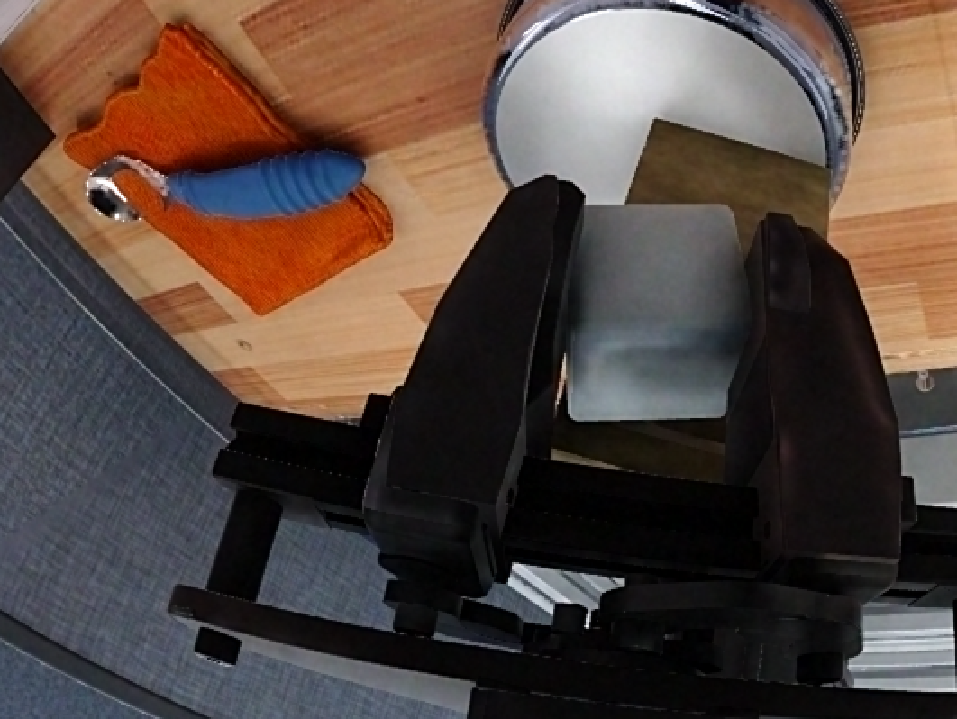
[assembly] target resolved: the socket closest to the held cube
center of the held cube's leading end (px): (641, 359)
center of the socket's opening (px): (698, 366)
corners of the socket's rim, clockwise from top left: (635, 285), (784, 328), (768, 456), (599, 409)
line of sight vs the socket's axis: 36 deg
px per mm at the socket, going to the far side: 4.8
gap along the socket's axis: 2.2 mm
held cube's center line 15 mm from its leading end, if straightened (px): (659, 304)
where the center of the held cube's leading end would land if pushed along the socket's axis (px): (638, 367)
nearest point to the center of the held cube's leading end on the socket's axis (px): (701, 359)
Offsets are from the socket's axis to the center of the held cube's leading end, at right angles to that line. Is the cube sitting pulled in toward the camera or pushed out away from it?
Pulled in toward the camera, 4.6 mm.
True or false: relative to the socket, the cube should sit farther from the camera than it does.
True
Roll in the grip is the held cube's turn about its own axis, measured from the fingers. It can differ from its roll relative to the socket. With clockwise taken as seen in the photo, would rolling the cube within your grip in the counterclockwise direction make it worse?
Yes
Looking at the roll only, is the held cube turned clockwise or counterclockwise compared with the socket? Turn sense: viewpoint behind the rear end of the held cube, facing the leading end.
counterclockwise
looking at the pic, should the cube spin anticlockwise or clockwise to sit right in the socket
clockwise
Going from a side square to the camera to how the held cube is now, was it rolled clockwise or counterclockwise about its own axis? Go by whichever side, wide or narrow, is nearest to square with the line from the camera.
counterclockwise
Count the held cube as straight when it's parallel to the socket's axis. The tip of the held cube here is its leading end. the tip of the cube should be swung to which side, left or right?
left
